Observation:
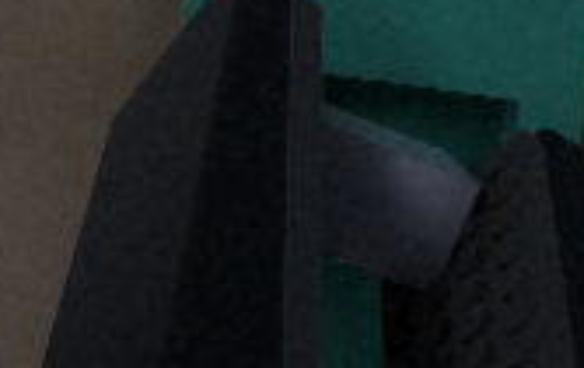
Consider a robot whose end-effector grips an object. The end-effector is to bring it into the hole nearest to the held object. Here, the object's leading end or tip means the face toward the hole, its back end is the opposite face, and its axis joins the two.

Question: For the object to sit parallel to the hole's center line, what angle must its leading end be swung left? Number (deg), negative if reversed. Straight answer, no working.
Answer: -8
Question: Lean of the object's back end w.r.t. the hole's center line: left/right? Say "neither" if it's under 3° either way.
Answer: right
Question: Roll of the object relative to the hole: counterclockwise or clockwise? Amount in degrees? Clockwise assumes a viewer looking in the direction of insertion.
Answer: 15° clockwise
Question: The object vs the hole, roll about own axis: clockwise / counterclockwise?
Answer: clockwise
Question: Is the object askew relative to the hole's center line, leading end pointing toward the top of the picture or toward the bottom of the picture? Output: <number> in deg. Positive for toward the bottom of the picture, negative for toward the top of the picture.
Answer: -10
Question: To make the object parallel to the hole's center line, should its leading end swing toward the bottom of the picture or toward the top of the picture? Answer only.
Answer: down
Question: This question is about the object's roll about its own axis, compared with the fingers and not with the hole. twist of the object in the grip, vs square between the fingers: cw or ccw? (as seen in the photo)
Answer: ccw
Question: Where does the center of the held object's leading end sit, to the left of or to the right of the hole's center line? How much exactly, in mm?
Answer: 10.3 mm left
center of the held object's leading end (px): (317, 162)
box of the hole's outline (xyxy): [289, 70, 520, 213]
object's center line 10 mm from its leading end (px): (345, 193)
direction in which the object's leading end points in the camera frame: [-0.24, -0.15, 0.96]
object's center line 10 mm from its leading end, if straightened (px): (328, 173)
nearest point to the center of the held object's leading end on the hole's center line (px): (436, 161)
